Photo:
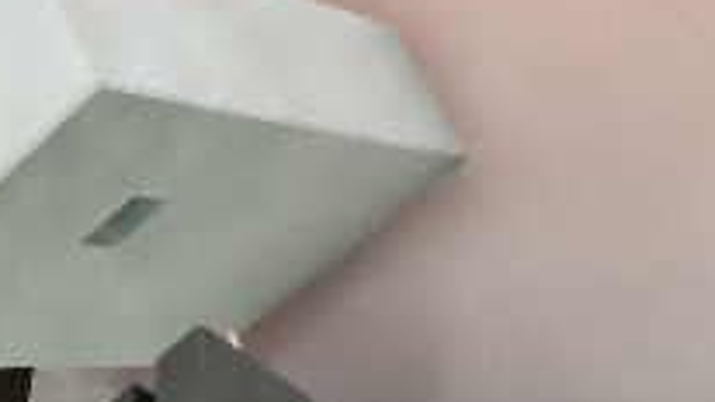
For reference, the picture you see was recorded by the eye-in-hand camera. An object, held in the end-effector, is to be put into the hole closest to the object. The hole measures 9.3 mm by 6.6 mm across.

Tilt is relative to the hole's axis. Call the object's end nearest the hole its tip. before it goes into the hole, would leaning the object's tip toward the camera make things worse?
no

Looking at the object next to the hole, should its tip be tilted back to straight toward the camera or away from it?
Its tip should be tilted back toward the camera.

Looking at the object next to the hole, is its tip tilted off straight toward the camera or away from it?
Its tip is tilted off away from the camera.

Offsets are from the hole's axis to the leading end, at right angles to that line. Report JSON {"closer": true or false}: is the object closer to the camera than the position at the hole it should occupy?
{"closer": false}

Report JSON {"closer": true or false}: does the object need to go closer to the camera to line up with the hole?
{"closer": true}

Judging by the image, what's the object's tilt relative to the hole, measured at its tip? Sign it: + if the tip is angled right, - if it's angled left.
10°

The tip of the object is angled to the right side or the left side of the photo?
It is angled to the right side.

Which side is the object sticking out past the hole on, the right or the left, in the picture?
right

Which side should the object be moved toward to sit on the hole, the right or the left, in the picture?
left
